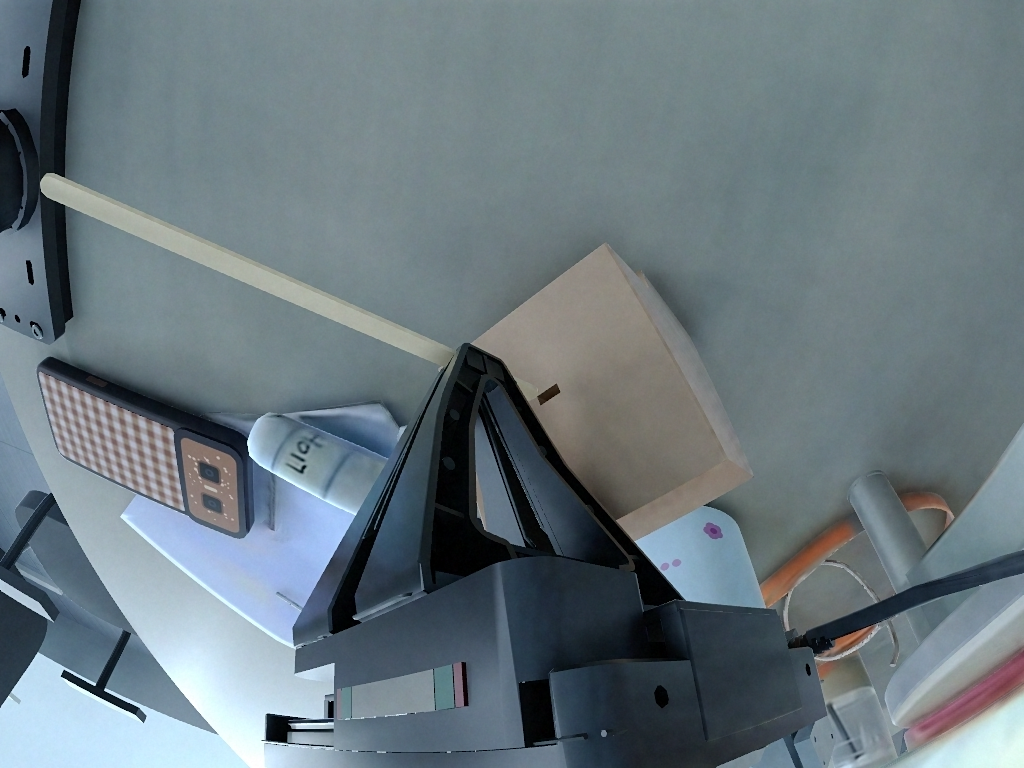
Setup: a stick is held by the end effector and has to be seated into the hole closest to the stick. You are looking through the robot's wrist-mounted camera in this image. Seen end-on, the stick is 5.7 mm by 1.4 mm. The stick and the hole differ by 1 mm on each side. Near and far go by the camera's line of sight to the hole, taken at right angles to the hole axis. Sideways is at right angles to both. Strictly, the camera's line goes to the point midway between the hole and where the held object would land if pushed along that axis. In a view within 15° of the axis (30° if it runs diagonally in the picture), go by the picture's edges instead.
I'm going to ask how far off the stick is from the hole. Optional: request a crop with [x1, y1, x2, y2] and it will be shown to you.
[490, 340, 590, 440]
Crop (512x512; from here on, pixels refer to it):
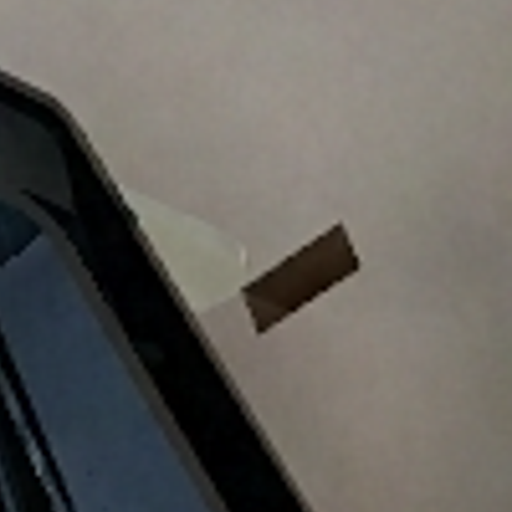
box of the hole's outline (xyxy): [240, 221, 361, 336]
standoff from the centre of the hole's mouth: 6 mm

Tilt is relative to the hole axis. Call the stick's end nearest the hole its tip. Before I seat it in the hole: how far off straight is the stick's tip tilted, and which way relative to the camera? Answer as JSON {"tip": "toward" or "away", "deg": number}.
{"tip": "toward", "deg": 15}
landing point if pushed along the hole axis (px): x=286, y=310
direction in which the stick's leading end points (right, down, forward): [0.75, 0.33, 0.57]
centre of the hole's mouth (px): x=300, y=278

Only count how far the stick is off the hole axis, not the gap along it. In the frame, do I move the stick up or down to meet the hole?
up

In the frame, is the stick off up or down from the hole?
down
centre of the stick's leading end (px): x=233, y=286
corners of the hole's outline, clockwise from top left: x=240, y=289, x=342, y=221, x=361, y=268, x=258, y=336

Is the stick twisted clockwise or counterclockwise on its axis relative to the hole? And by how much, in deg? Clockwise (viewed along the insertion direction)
clockwise, 4 degrees
